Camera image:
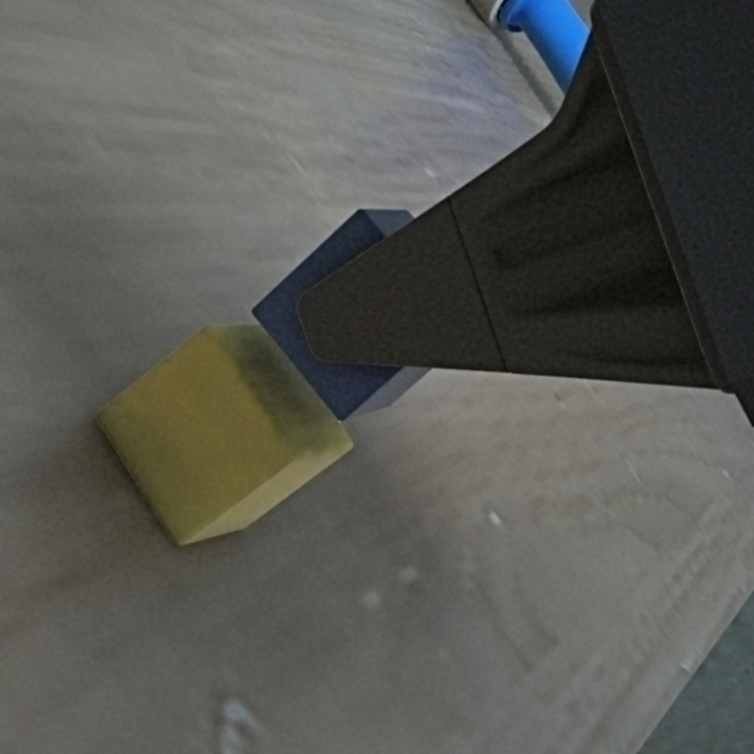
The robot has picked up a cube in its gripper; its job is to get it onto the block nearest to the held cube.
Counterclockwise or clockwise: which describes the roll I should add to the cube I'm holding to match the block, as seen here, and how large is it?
Clockwise, 3°.
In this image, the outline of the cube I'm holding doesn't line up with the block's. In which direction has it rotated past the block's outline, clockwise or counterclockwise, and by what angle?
Counterclockwise, 3°.
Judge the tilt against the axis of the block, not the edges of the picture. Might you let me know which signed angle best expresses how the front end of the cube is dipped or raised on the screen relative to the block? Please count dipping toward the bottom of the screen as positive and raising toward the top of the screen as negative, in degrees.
+4°
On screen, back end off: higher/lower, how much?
Higher, 4°
